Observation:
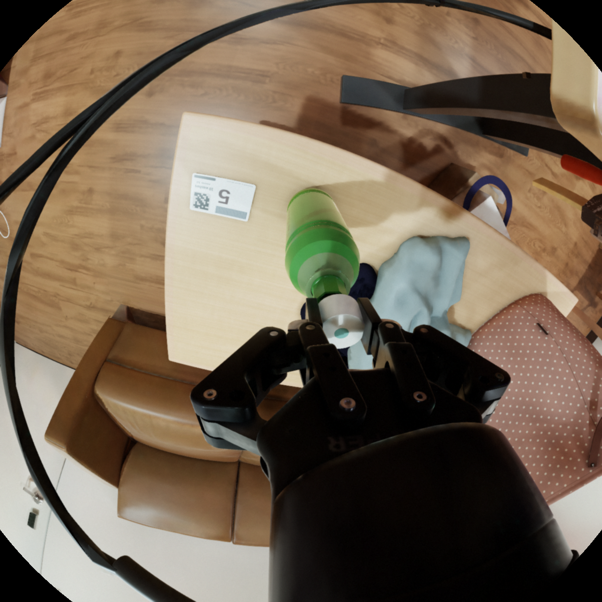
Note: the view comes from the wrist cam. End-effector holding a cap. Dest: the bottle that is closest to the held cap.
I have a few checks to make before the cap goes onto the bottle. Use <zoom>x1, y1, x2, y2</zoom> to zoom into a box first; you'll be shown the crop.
<zoom>290, 270, 390, 370</zoom>
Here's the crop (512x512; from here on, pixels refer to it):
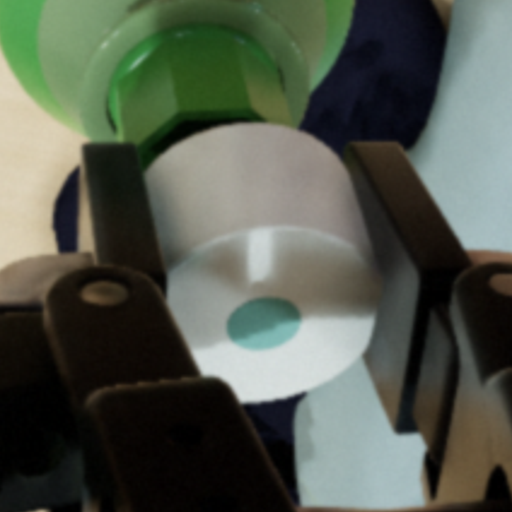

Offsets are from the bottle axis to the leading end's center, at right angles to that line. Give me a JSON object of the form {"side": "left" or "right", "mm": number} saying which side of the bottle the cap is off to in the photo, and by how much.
{"side": "right", "mm": 2.8}

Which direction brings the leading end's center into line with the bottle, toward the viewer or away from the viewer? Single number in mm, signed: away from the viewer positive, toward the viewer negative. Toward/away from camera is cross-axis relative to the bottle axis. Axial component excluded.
-1.6

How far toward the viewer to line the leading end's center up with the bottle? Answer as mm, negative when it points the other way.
1.6

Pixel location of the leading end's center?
(240, 211)

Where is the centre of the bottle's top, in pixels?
(211, 179)

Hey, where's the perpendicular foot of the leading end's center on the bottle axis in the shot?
(217, 206)

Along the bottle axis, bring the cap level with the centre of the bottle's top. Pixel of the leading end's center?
(234, 184)

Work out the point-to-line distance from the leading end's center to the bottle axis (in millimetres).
3.3
